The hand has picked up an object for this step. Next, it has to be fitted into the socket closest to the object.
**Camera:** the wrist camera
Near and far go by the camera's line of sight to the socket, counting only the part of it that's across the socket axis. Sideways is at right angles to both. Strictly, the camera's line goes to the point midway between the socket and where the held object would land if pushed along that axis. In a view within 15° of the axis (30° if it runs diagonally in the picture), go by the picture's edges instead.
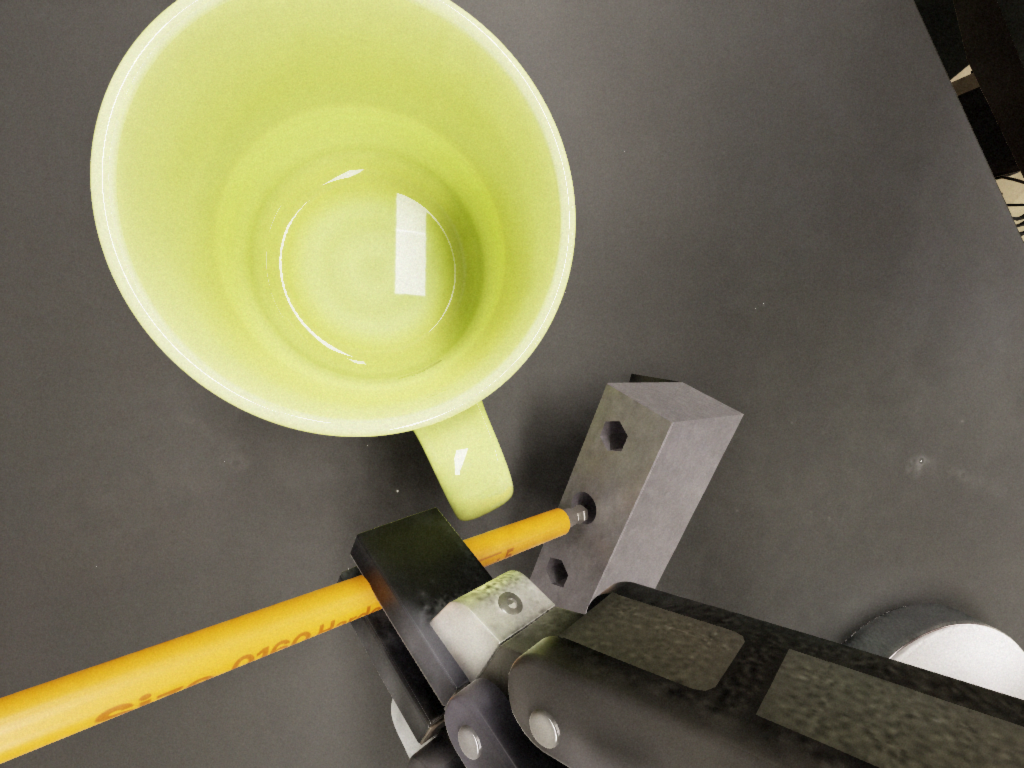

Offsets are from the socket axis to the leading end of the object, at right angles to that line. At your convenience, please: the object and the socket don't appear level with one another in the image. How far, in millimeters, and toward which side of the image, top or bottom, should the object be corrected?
Toward the top, 1.3 mm

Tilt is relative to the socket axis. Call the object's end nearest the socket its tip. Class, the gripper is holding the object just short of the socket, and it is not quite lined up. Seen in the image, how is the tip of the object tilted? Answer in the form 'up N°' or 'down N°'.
up 3.0°

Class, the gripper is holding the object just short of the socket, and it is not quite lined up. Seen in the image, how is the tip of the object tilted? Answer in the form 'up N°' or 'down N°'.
up 3.0°

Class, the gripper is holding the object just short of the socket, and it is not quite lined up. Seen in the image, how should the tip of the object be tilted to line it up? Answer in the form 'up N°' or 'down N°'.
down 3.0°
